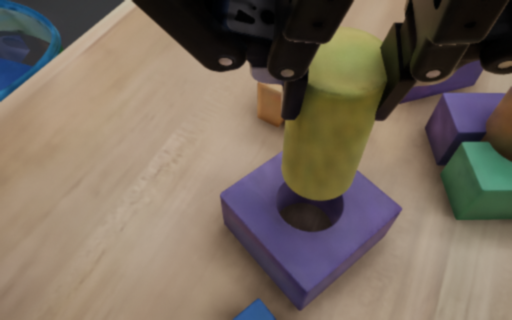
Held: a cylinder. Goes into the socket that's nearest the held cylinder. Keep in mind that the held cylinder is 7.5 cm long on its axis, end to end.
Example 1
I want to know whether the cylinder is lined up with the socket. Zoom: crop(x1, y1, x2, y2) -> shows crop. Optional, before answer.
crop(160, 0, 470, 310)
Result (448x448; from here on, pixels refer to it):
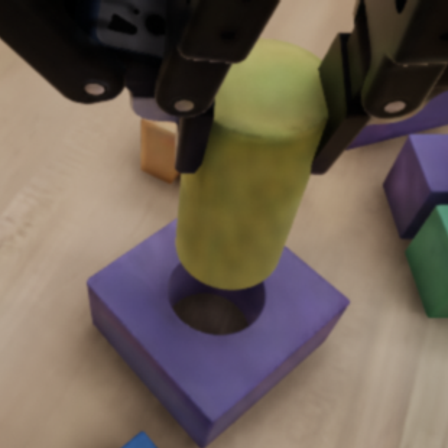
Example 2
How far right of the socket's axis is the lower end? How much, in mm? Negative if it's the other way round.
+0.4
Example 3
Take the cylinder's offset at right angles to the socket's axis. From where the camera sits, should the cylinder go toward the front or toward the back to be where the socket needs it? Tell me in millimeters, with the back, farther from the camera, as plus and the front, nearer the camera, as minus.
-4.0 mm
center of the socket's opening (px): (216, 290)
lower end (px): (227, 244)
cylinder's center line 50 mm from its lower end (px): (248, 151)
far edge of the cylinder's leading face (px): (236, 204)
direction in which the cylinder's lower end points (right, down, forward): [0.01, 0.57, 0.82]
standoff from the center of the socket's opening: 27.0 mm
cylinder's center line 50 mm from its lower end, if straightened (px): (249, 148)
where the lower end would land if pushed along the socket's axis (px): (219, 282)
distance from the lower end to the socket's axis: 4.0 mm
